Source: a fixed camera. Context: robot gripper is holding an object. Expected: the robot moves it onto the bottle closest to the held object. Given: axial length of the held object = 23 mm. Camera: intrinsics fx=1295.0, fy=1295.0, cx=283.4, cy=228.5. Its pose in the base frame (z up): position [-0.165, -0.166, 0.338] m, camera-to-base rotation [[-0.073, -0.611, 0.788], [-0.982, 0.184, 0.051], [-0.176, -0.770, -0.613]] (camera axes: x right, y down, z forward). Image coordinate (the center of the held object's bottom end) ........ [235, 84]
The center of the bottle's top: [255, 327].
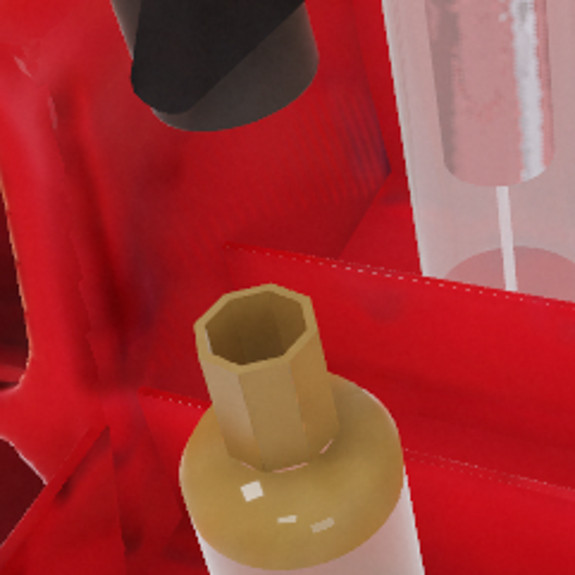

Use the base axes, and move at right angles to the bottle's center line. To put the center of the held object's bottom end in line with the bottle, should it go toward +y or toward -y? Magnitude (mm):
4.3 mm +y

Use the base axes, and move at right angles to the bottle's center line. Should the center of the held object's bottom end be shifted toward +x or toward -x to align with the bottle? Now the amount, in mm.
9.0 mm -x

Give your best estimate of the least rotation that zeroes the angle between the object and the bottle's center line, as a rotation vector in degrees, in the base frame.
[4, -2, 0]

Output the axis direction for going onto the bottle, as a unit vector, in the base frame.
[0.00, 0.00, -1.00]

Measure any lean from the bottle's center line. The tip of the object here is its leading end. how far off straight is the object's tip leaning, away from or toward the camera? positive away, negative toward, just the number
-2.0°

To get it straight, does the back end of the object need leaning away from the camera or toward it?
Toward the camera

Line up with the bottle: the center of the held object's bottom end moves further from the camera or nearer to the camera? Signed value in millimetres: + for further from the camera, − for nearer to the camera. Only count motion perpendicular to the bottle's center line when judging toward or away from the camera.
-8.5

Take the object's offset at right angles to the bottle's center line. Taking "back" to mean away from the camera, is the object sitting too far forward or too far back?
too far back
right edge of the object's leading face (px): [320, 58]
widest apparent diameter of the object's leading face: 176 px
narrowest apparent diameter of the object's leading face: 86 px
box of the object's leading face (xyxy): [151, 37, 321, 135]
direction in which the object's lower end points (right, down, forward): [0.25, 0.77, 0.59]
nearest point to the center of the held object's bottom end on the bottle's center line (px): [204, 130]
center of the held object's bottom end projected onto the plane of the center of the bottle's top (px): [281, 278]
